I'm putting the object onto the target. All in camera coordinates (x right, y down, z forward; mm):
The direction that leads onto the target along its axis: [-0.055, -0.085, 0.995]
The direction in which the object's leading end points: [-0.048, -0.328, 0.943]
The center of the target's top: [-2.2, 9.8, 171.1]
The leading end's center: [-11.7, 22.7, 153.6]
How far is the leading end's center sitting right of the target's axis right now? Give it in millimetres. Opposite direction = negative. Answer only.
-11

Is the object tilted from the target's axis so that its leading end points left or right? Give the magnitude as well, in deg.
0°

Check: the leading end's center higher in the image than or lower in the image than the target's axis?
Lower

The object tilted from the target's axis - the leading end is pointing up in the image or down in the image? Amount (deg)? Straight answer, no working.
14° up
